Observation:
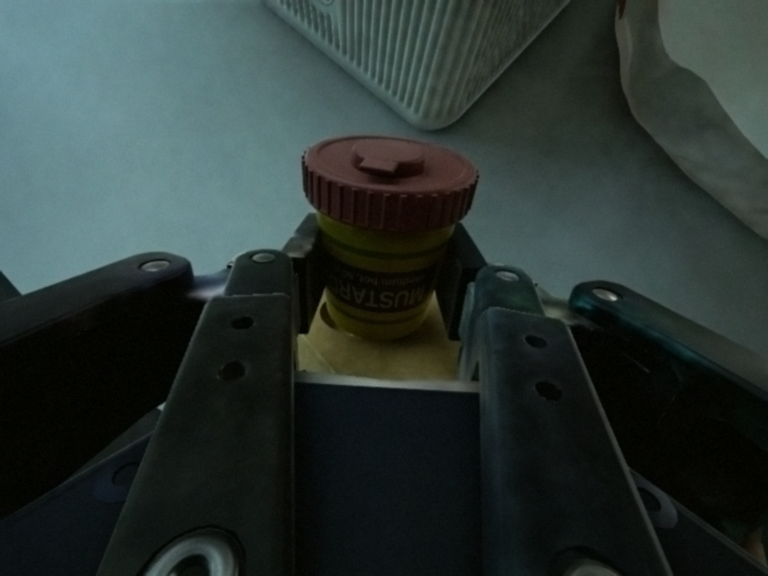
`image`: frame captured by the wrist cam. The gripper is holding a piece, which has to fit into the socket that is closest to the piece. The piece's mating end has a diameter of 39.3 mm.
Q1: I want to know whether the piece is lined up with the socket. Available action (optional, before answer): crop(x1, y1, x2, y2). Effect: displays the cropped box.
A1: crop(140, 80, 510, 450)
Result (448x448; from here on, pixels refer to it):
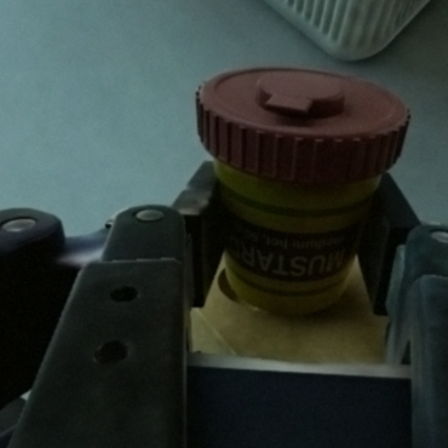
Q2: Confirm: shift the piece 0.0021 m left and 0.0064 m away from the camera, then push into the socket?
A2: Not yet. Tilt the piece's tail end 14.7° away from the camera, pivoting on its leading end. Then make that move, and guide it straight in.
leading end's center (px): [287, 272]
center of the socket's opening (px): [280, 279]
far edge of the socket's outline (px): [282, 254]
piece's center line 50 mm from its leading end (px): [302, 113]
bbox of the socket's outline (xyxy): [217, 254, 341, 313]
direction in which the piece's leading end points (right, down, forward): [-0.09, 0.78, 0.62]
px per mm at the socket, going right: 3.0
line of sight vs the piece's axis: 48.8°
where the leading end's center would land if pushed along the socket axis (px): [285, 289]
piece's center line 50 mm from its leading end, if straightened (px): [299, 102]
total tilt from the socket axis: 14.7°
